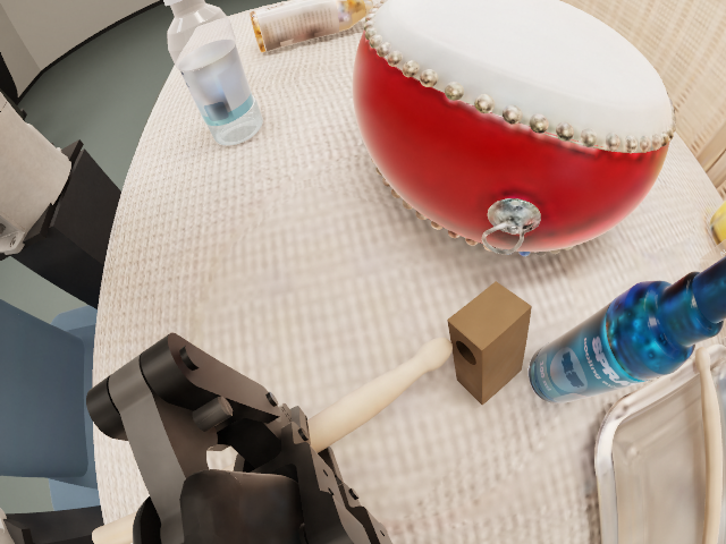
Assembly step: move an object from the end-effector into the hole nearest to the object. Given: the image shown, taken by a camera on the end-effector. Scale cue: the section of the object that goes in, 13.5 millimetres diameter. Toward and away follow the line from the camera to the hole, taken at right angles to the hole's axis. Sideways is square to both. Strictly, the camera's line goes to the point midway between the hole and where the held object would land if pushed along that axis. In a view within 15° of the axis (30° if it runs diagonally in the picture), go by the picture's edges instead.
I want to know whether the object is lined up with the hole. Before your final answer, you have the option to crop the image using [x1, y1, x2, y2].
[350, 270, 510, 430]
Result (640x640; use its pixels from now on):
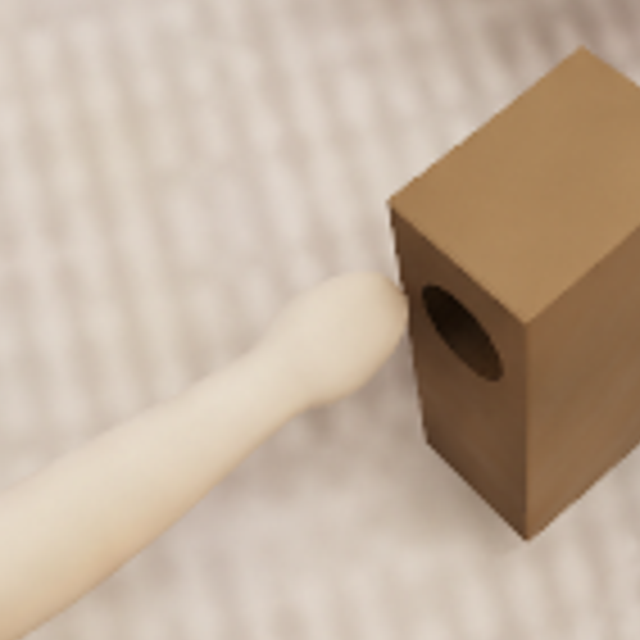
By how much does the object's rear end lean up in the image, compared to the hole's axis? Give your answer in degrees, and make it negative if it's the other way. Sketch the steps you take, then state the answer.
Leading end at [396, 289]
30 mm back along its center line: [196, 438]
If it were straight, that would be at [196, 439]
The difference has a component of 0.1 px up in the image
At about 8.55 px/mm, that's 0.1 / 8.55 = 0.0 mm
Its rear end leans asin(0.0 / 30) = 0° that way
Answer: 0
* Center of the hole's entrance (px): [461, 333]
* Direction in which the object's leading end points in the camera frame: [0.82, -0.53, 0.22]
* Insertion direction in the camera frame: [0.82, -0.53, 0.21]
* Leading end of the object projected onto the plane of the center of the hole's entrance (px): [412, 277]
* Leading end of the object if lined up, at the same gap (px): [445, 346]
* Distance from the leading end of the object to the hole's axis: 9.3 mm
